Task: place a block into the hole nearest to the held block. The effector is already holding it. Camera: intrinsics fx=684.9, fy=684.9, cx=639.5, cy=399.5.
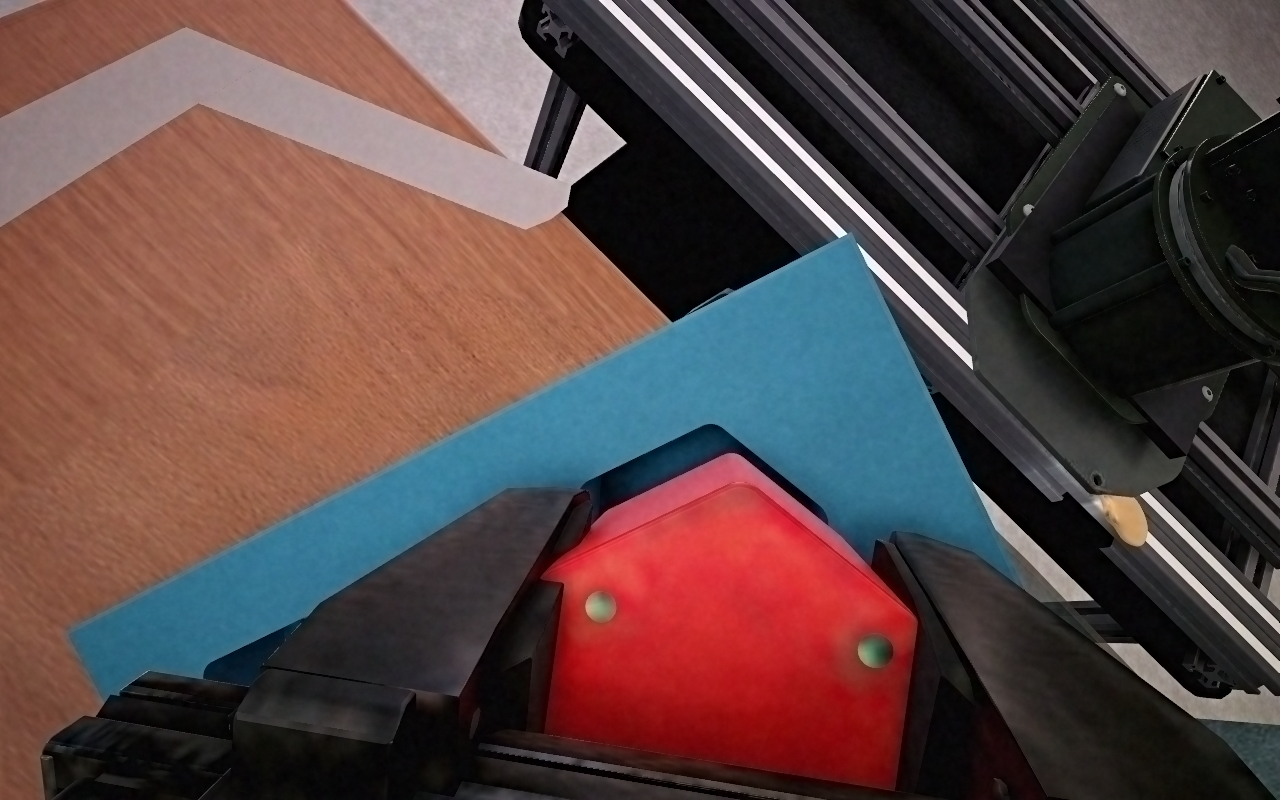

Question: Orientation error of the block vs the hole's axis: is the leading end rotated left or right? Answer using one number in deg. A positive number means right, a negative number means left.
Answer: 0.1
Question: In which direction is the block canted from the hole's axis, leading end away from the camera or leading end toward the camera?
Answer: away
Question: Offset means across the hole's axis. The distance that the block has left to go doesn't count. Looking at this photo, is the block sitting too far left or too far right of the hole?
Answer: It's sitting too far right.
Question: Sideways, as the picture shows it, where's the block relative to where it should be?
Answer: Too far right
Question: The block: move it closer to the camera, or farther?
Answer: Closer
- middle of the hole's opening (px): x=698, y=567
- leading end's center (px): x=718, y=596
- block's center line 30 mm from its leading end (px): x=719, y=672
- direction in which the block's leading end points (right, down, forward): [0.11, 0.00, 0.99]
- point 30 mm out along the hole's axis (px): x=691, y=651
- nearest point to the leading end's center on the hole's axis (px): x=697, y=580
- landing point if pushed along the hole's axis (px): x=718, y=582
